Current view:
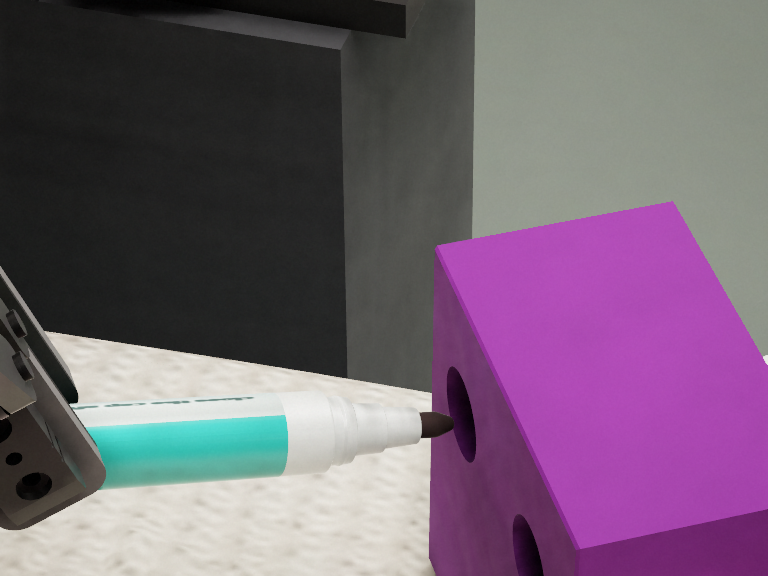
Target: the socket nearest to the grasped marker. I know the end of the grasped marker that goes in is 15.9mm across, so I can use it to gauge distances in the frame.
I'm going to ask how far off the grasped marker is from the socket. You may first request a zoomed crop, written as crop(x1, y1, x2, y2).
crop(140, 176, 540, 576)
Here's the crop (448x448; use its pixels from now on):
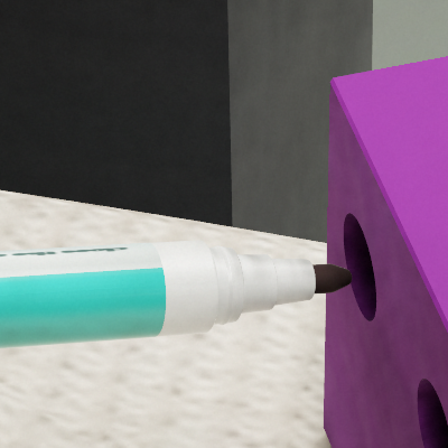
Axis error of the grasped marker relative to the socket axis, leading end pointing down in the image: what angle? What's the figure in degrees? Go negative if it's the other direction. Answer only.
7
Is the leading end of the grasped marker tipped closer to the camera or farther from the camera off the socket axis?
Farther
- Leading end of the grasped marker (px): (350, 276)
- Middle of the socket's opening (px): (359, 267)
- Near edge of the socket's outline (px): (372, 264)
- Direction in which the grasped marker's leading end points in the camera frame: [0.94, -0.04, 0.34]
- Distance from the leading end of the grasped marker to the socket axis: 1.7 mm
